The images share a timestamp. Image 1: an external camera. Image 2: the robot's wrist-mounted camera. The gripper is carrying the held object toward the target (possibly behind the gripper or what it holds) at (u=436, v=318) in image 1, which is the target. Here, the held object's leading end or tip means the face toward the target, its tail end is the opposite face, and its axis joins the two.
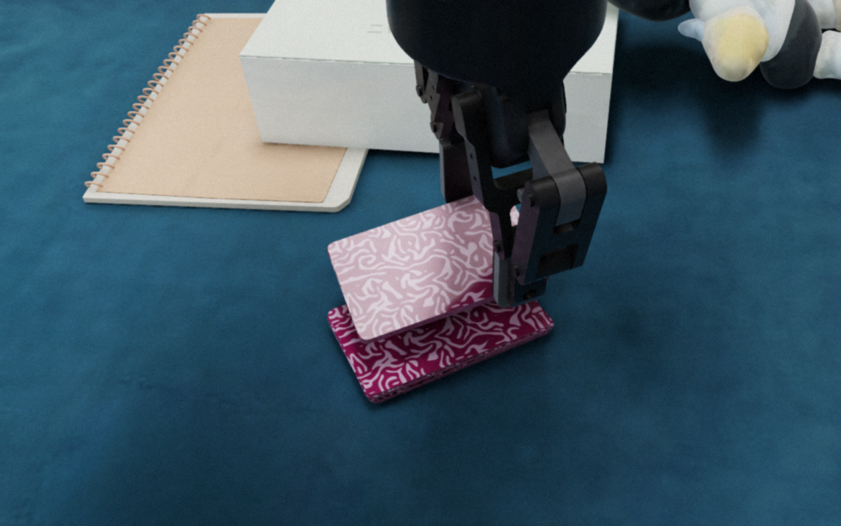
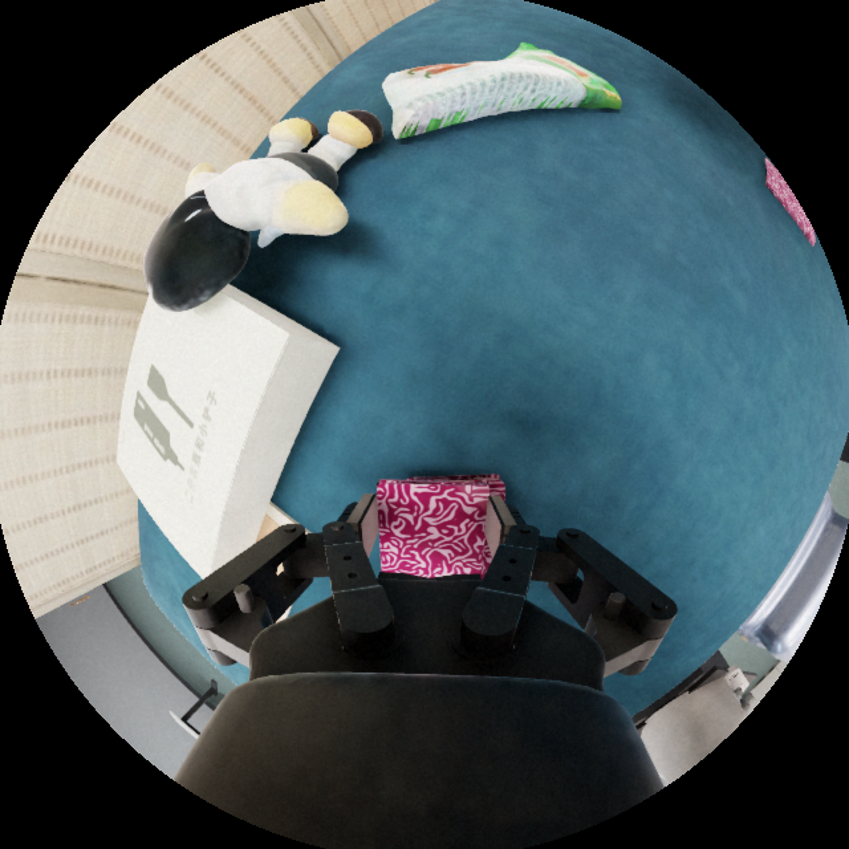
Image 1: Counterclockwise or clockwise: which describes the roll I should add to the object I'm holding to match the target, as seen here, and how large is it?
Counterclockwise, 5°.
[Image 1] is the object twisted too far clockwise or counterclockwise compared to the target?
clockwise
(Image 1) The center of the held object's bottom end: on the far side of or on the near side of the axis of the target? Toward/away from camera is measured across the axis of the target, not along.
far side
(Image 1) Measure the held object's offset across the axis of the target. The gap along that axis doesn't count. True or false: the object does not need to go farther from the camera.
True
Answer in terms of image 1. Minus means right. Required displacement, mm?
3 mm
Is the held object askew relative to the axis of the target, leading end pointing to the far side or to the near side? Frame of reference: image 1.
far side
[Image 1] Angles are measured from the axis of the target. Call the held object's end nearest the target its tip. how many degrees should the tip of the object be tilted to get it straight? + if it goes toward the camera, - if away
+10°
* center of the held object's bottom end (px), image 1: (437, 264)
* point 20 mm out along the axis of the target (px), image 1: (432, 285)
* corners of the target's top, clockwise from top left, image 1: (324, 311), (496, 248), (554, 325), (368, 398)
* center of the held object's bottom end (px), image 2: (430, 550)
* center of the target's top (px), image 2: (457, 546)
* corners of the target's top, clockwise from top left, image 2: (406, 480), (505, 479), (500, 598), (417, 595)
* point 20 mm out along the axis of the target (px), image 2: (453, 563)
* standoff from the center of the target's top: 19 mm
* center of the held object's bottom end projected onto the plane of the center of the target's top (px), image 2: (435, 534)
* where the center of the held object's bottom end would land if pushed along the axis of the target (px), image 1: (440, 294)
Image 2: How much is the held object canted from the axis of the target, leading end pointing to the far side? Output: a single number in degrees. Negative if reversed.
-1
